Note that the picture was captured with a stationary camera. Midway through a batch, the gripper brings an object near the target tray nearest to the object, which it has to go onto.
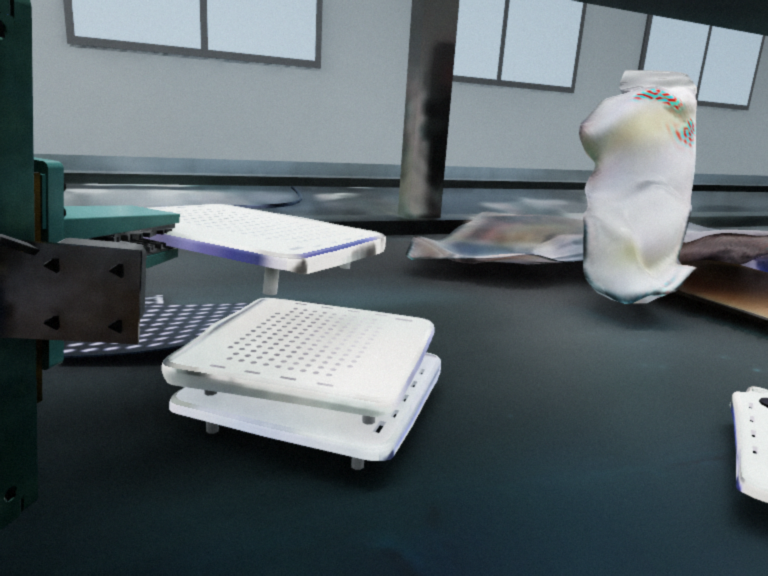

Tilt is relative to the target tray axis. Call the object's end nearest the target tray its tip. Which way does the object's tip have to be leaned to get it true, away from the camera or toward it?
Away

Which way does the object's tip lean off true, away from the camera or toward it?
Toward

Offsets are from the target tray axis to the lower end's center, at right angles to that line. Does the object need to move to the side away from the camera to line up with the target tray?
No

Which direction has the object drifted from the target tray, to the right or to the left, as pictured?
It has drifted to the left.

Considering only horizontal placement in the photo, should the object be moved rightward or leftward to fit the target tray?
It should be moved rightward.

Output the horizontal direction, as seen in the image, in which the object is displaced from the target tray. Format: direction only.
left

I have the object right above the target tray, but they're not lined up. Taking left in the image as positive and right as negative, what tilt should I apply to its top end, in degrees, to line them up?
5°

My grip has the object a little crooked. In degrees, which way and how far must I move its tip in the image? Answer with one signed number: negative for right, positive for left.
-5°

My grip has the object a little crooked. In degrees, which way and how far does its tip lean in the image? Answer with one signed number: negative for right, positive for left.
5°
